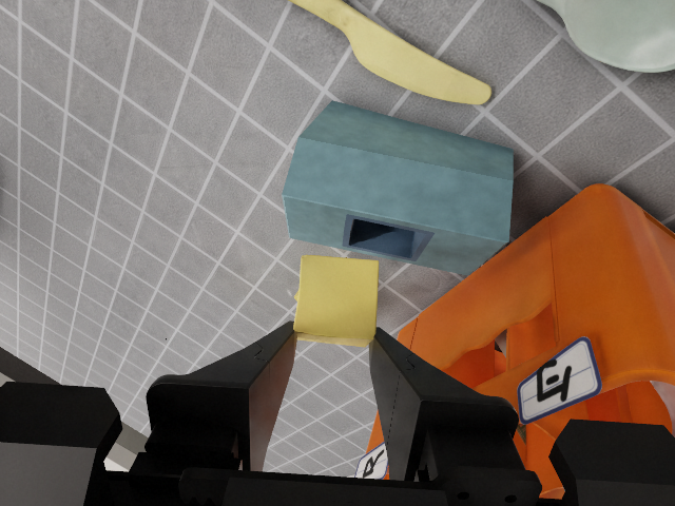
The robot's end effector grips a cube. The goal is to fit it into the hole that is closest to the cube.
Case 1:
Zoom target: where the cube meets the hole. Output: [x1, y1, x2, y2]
[140, 90, 440, 390]
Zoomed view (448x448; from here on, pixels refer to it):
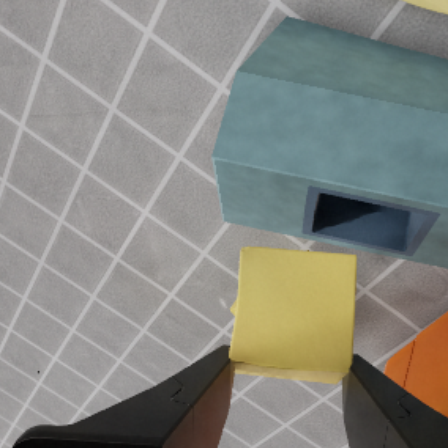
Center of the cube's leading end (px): (295, 266)
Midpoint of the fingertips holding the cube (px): (293, 359)
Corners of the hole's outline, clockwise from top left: (318, 192), (428, 215), (404, 251), (310, 232)
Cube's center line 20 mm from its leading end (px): (291, 327)
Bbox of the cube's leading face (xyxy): [240, 244, 358, 286]
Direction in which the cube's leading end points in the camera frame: [0.06, -0.94, 0.35]
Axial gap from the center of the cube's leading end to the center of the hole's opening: 24.2 mm
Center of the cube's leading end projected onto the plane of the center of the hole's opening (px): (310, 200)
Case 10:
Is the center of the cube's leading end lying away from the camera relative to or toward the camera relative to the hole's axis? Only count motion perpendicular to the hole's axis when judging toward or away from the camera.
Toward
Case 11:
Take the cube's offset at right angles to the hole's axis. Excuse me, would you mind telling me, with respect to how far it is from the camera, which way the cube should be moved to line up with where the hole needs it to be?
Farther from the camera
